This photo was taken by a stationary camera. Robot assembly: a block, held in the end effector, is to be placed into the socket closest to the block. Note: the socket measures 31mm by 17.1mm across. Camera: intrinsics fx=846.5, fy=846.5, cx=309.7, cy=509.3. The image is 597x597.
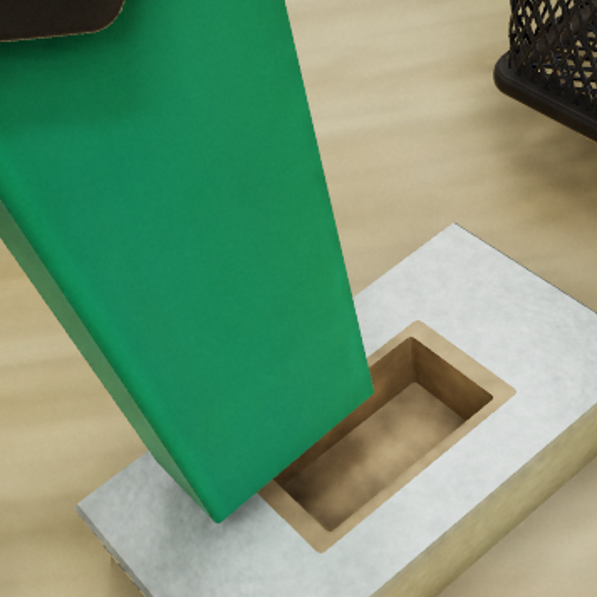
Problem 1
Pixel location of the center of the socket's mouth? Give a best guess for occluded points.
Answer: (372, 428)
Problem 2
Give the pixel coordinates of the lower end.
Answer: (265, 428)
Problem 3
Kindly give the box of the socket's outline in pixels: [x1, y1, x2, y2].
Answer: [251, 334, 495, 534]
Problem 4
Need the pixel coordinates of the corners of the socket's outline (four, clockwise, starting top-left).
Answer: (251, 458), (411, 334), (495, 397), (329, 534)
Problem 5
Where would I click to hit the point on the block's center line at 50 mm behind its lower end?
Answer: (129, 120)
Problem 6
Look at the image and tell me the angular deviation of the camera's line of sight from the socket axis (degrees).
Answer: 36°
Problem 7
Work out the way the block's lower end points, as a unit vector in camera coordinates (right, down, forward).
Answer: [0.19, 0.46, 0.87]
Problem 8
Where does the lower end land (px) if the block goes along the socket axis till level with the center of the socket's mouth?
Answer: (270, 442)
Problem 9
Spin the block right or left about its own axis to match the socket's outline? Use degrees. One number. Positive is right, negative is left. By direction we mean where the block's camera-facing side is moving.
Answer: 0
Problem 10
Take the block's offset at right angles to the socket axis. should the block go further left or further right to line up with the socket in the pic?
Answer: further right
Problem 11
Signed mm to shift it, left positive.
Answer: -14.6 mm
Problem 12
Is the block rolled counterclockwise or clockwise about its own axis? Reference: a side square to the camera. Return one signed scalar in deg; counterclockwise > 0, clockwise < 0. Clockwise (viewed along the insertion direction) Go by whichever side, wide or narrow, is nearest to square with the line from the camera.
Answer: +19
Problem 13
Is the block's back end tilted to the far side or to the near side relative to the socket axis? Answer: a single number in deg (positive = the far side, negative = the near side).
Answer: -2
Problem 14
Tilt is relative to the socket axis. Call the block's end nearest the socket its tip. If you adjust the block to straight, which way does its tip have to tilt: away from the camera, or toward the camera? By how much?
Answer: Toward the camera, 2 degrees
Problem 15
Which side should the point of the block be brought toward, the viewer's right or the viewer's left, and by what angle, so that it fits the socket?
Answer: The viewer's left, 3°
